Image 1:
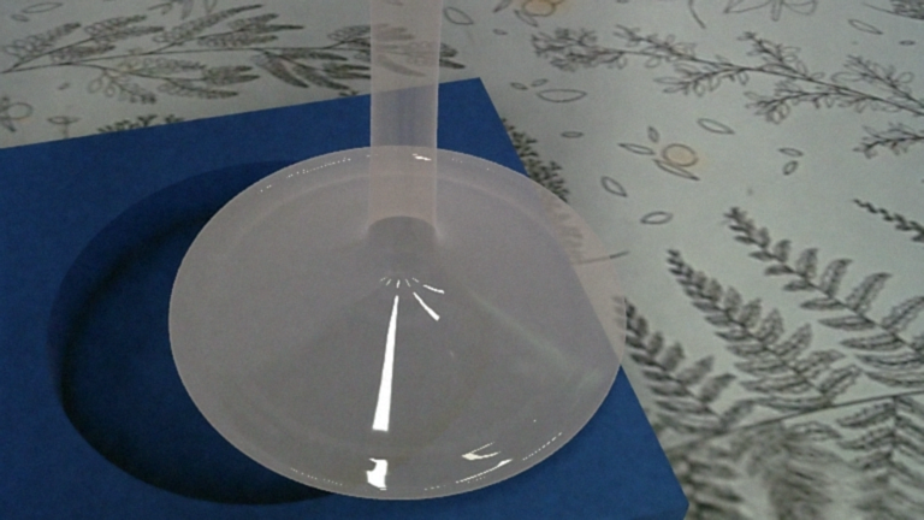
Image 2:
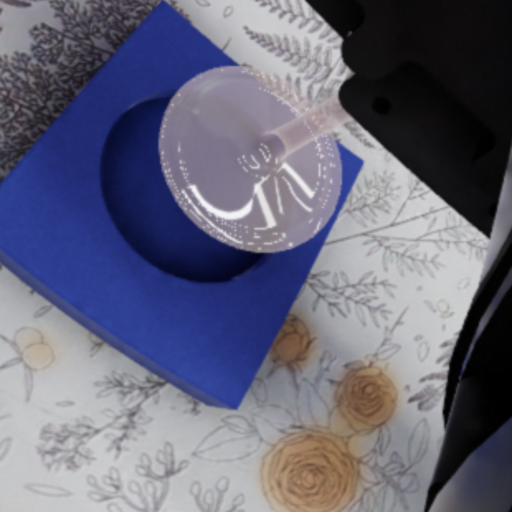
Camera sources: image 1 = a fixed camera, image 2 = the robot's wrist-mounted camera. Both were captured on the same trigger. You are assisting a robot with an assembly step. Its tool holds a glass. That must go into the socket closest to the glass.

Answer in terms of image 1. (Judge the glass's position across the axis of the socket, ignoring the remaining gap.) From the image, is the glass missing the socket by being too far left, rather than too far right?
No
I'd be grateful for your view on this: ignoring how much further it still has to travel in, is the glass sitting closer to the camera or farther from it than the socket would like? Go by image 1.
closer
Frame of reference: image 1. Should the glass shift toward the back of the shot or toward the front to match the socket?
Toward the back
